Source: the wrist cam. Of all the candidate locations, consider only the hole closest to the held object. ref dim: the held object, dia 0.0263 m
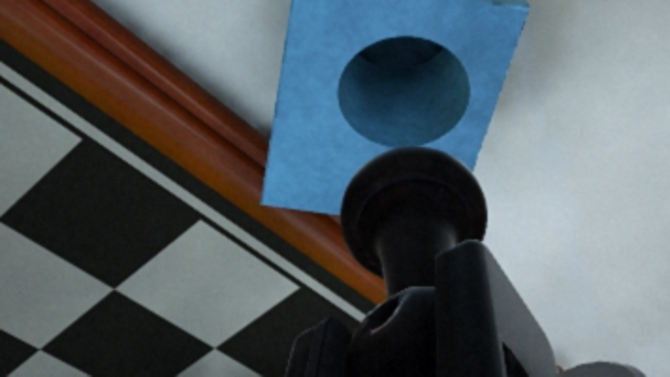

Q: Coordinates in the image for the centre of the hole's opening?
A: (404, 94)
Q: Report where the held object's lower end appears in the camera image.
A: (413, 208)
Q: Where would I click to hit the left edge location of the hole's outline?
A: (337, 99)
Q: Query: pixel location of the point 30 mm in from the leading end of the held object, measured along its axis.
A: (421, 315)
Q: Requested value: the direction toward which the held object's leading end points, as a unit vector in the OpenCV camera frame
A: [-0.04, -0.38, 0.92]
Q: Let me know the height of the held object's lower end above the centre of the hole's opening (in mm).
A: 31 mm
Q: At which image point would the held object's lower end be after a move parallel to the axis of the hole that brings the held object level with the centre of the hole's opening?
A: (406, 111)
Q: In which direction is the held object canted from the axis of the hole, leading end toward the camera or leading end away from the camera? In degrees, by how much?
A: away, 11.3 deg
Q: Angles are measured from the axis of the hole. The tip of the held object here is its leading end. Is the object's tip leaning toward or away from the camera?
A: It's leaning away from the camera.
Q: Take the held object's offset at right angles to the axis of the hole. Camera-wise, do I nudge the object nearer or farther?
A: nearer
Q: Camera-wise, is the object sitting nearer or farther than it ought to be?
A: farther
